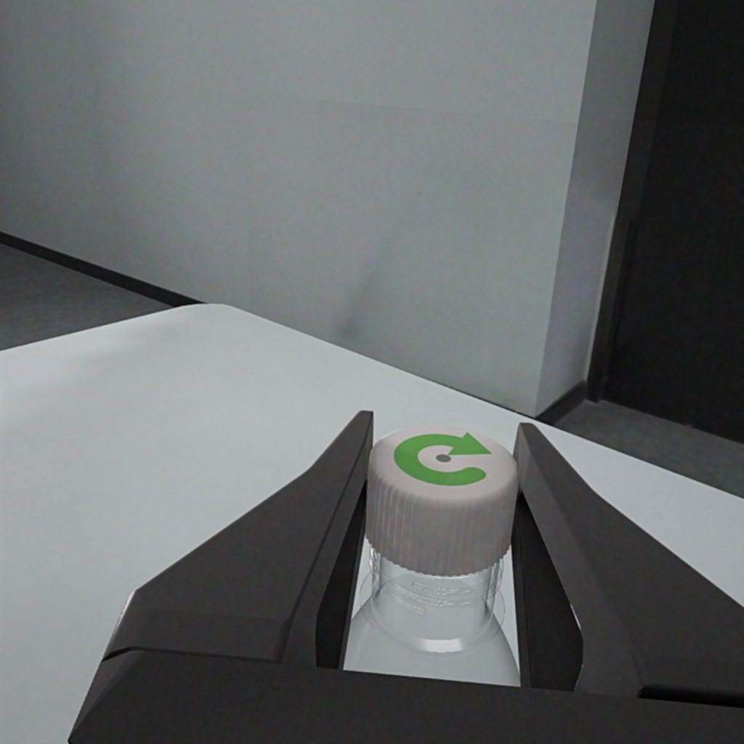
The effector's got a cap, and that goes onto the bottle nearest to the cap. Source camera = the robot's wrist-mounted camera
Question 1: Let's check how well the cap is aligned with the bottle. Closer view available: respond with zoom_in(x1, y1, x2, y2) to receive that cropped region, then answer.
zoom_in(350, 430, 600, 680)
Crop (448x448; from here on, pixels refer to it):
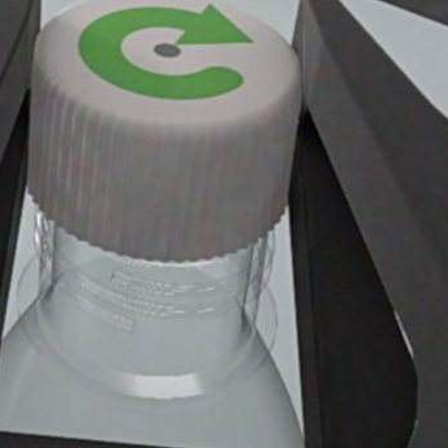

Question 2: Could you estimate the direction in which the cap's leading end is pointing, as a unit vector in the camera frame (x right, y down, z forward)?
[-0.05, 0.91, 0.41]

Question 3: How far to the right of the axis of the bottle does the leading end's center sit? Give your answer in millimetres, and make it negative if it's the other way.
-0.5

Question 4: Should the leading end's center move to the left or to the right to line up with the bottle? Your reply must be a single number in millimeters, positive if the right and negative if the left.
0.5

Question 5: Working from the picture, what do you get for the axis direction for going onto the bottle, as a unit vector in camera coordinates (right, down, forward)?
[-0.04, 0.92, 0.40]

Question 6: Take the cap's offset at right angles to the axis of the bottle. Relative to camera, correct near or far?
Far

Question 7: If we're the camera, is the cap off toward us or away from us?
toward us

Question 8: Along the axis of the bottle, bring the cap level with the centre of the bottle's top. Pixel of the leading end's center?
(152, 200)

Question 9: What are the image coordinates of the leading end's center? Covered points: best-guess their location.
(155, 174)

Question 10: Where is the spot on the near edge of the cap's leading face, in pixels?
(146, 261)

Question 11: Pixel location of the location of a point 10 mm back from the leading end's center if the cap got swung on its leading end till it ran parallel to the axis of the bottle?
(161, 102)

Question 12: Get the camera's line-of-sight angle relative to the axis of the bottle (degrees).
54°

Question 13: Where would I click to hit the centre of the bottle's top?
(156, 193)
